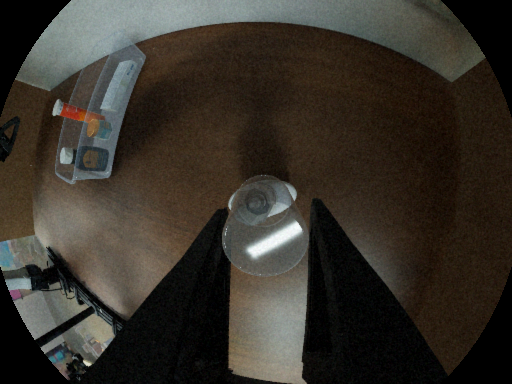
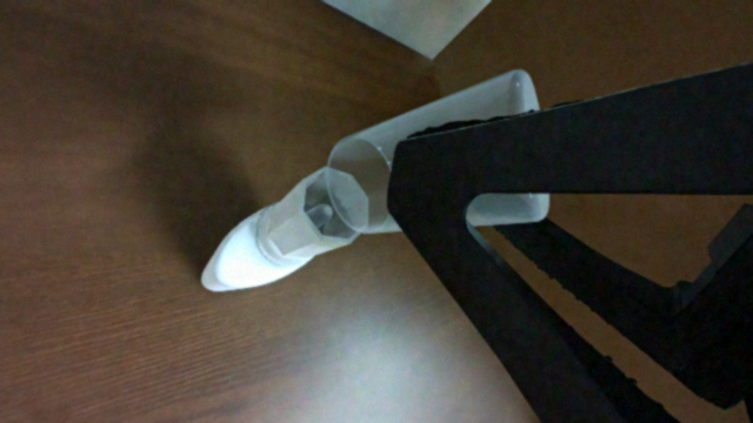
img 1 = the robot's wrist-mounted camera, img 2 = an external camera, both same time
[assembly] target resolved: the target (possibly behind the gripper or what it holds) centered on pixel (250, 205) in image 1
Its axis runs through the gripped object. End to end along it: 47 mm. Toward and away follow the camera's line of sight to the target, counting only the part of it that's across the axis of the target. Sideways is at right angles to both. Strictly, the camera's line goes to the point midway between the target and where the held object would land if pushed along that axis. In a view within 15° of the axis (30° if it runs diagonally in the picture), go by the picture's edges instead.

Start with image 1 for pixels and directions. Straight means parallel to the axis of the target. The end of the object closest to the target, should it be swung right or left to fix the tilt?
It should be swung right.
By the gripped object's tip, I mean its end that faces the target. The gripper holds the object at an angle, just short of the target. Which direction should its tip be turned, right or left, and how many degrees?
Right, 7 degrees
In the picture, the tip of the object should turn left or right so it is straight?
right
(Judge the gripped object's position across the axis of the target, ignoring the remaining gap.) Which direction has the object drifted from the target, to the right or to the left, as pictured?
It has drifted to the right.
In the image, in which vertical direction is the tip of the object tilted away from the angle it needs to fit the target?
Up
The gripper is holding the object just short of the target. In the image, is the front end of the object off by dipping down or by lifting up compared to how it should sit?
up
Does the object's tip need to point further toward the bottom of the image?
Yes
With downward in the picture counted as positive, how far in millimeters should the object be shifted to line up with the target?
+2.8 mm
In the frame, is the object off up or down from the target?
up
